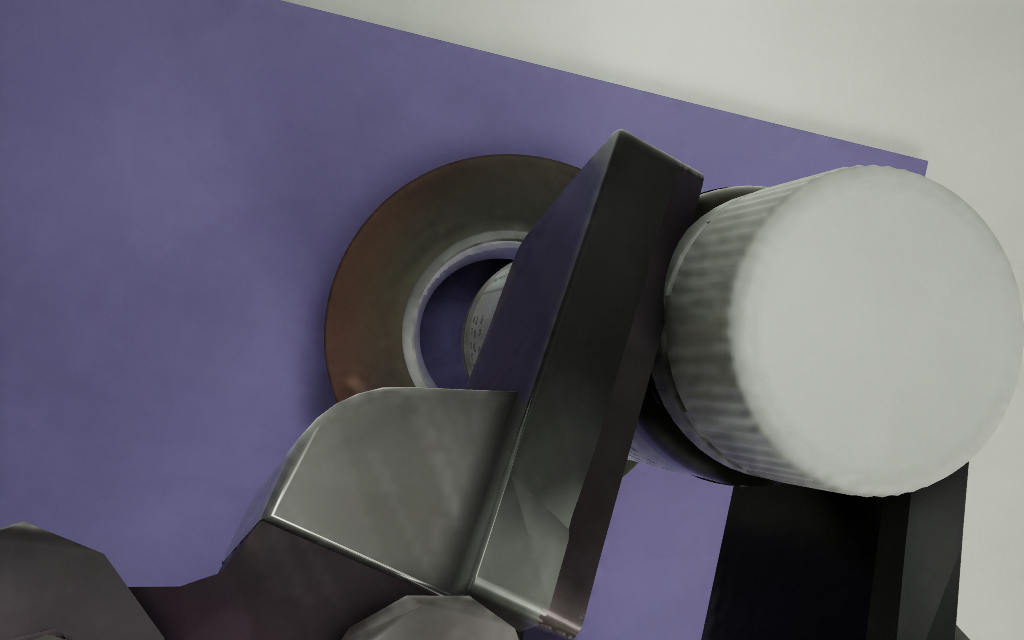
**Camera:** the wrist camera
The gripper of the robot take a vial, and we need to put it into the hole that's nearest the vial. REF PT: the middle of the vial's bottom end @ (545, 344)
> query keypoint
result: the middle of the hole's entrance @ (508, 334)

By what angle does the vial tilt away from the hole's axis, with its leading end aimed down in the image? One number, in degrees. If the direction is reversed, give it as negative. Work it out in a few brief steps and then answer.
Leading end at (545, 344)
50 mm back along its center line: (700, 338)
If it were straight, that would be at (603, 335)
The difference has a component of 1.8 px down in the image
At about 11.45 px/mm, that's 1.8 / 11.45 = 0.2 mm
Its rear end leans asin(0.2 / 50) = 0° that way
Final answer: 0
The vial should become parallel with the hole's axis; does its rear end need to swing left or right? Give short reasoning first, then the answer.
Leading end at (545, 344)
50 mm back along its center line: (700, 338)
If it were straight, that would be at (603, 335)
The difference has a component of 99.0 px right
At about 11.32 px/mm, that's 99.0 / 11.32 = 8.7 mm
Its rear end leans asin(8.7 / 50) = 10° that way, so its leading end points left
Final answer: Left
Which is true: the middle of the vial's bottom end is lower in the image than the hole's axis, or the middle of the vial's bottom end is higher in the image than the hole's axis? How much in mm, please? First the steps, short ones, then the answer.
Leading end at (545, 344), hole at (508, 334)
Gap along the axis ≈ 7.2 mm
Pushed straight in, it lands at (540, 344)
Its miss has a component of 10.1 px down in the image
Scale that way ≈ 7.12 px/mm
Offset = 10.1 / 7.12 = 1.4 mm
Final answer: Lower, 1.4 mm
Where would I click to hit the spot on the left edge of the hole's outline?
(412, 334)
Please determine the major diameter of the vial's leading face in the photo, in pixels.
176 px
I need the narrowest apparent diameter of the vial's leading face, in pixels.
168 px
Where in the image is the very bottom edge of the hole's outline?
(508, 431)
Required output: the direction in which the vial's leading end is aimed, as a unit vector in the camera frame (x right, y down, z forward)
[-0.24, 0.03, 0.97]
